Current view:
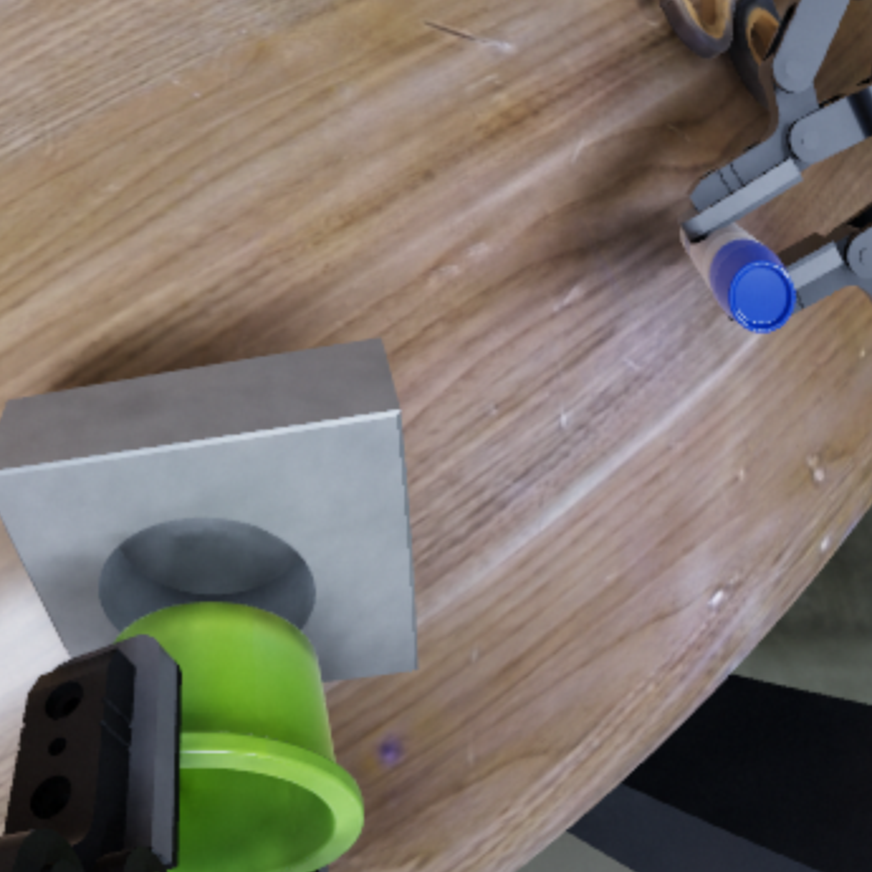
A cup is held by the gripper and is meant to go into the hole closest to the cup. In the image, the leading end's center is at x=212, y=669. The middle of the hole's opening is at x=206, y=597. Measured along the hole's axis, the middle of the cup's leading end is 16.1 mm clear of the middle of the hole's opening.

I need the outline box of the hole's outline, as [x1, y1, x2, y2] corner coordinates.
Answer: [98, 518, 315, 663]
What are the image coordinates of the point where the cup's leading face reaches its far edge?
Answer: x=208, y=727
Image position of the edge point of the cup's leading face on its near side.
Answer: x=217, y=599
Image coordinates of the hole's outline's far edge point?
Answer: x=203, y=664
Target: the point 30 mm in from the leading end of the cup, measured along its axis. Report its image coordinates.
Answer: x=208, y=807
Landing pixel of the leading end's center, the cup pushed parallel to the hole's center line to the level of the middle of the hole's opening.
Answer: x=215, y=607
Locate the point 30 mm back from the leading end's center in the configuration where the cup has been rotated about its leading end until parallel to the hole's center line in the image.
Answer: x=204, y=807
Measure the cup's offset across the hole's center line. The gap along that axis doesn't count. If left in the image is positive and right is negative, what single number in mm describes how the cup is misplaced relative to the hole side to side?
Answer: -2.0 mm
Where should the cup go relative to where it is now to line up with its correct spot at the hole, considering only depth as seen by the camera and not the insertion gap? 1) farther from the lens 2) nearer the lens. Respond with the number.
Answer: 2
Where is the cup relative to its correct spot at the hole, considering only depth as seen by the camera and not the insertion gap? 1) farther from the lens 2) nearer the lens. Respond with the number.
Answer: 1
